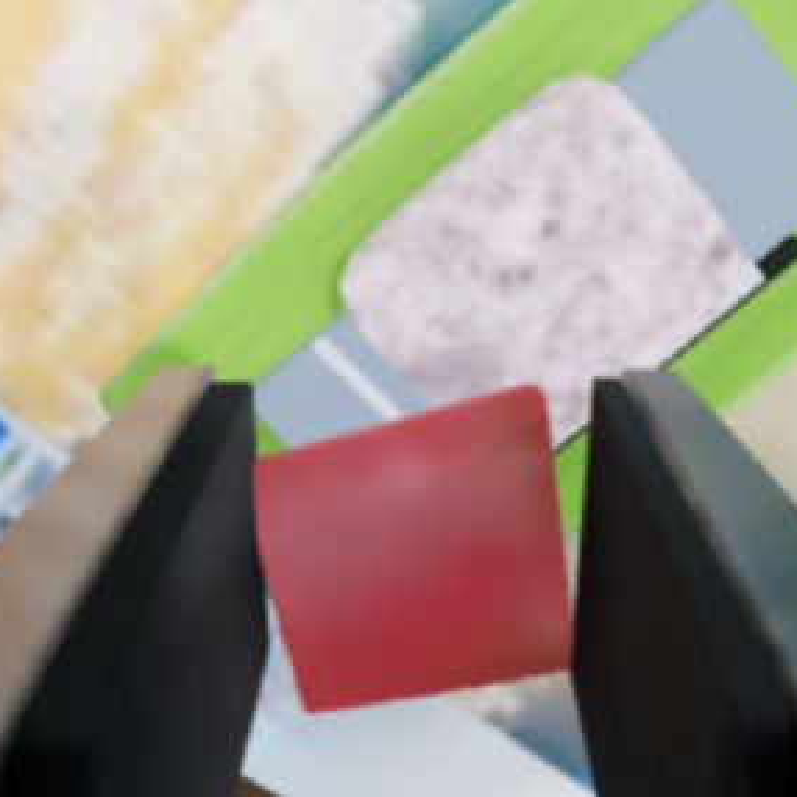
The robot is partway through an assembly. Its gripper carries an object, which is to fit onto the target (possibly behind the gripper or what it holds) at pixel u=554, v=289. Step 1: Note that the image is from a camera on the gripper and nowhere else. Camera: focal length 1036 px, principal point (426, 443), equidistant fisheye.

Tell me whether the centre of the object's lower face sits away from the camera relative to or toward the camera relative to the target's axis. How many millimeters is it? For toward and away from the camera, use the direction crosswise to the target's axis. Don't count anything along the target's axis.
4 mm away
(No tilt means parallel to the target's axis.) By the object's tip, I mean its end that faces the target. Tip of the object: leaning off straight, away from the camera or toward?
Away
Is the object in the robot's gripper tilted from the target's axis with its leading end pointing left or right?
Right
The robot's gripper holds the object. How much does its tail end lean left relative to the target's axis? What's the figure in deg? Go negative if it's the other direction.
3
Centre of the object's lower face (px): (414, 554)
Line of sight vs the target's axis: 22°
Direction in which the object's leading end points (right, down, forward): [-0.01, -0.39, 0.92]
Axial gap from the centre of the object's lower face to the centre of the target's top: 31 mm
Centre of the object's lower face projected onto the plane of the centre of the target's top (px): (391, 386)
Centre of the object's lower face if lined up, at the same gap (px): (636, 427)
